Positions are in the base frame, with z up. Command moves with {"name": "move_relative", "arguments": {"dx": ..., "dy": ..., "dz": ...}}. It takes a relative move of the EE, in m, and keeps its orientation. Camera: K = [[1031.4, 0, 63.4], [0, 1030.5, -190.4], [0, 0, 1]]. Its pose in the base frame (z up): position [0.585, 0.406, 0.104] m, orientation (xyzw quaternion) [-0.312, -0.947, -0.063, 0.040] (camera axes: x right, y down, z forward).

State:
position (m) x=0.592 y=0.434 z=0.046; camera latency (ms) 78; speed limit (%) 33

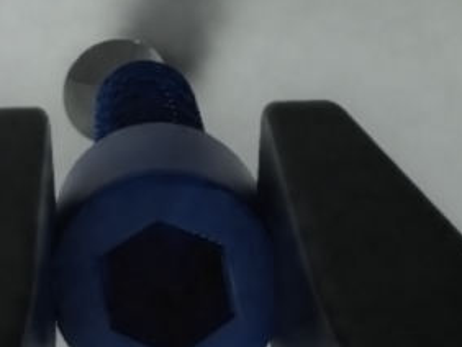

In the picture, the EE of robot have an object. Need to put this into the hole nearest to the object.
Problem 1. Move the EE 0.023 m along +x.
{"name": "move_relative", "arguments": {"dx": 0.023, "dy": 0.000, "dz": 0.000}}
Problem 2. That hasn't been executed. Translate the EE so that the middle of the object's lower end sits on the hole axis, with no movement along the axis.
{"name": "move_relative", "arguments": {"dx": 0.001, "dy": -0.001, "dz": 0.000}}
